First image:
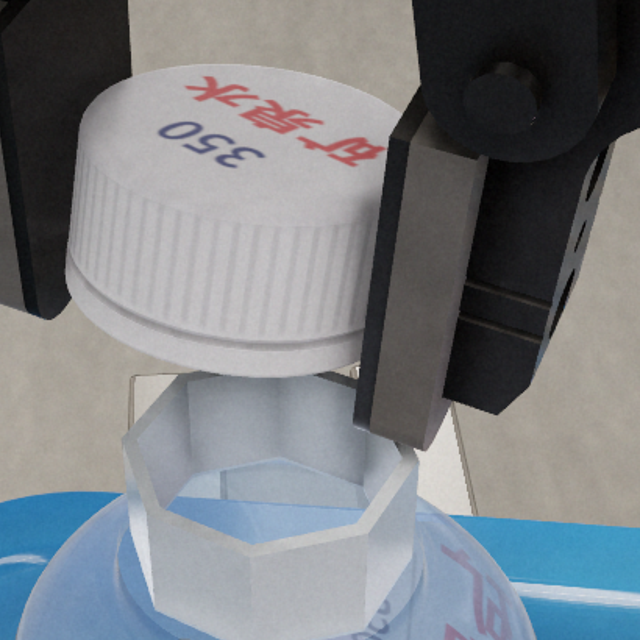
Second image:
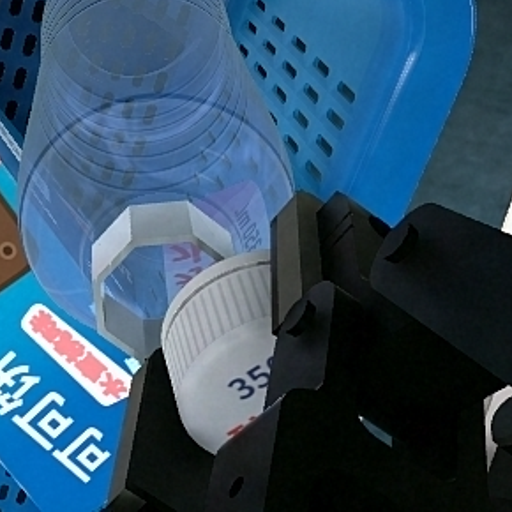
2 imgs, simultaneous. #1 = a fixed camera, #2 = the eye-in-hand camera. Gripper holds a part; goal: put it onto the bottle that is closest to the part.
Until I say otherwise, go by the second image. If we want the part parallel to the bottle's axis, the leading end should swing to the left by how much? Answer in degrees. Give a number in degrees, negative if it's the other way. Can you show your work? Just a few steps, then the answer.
Leading end at (257, 324)
10 mm back along its center line: (271, 366)
If it were straight, that would be at (266, 358)
The difference has a component of 4.2 px to the right
At about 6.23 px/mm, that's 4.2 / 6.23 = 0.7 mm
Its tail end leans asin(0.7 / 10) = 4° that way, so its leading end points to the left
Answer: -4
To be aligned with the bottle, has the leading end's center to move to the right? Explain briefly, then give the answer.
Leading end at (257, 324), bottle at (167, 301)
Gap along the axis ≈ 8.3 mm
Pushed straight on, it lands at (250, 299)
Its miss has a component of 81.9 px to the right
Scale that way ≈ 5.7 px/mm
Offset = 81.9 / 5.7 = 14.4 mm
Answer: no
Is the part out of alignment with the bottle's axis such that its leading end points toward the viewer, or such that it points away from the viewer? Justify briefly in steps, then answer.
Leading end at (257, 324)
10 mm back along its center line: (271, 366)
If it were straight, that would be at (266, 358)
The difference has a component of 10.1 px away from the viewer
At about 5.19 px/mm, that's 10.1 / 5.19 = 1.9 mm
Its tail end leans asin(1.9 / 10) = 11° that way, so its leading end points toward the viewer
Answer: toward
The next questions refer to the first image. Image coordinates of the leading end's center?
(232, 285)
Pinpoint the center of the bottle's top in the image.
(265, 448)
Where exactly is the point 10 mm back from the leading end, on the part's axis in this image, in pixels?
(246, 194)
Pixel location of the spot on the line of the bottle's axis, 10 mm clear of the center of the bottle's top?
(264, 367)
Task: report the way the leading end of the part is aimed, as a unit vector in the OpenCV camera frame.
[-0.05, 0.83, 0.55]
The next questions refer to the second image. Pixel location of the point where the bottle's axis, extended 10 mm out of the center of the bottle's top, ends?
(171, 332)
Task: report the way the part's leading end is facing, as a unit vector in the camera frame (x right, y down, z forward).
[-0.13, -0.55, 0.82]
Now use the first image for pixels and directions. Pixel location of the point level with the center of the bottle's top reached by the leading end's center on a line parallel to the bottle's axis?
(235, 351)
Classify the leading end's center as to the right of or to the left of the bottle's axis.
left
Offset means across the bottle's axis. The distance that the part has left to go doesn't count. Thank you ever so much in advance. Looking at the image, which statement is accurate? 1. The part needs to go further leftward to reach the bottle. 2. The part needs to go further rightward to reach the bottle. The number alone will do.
2
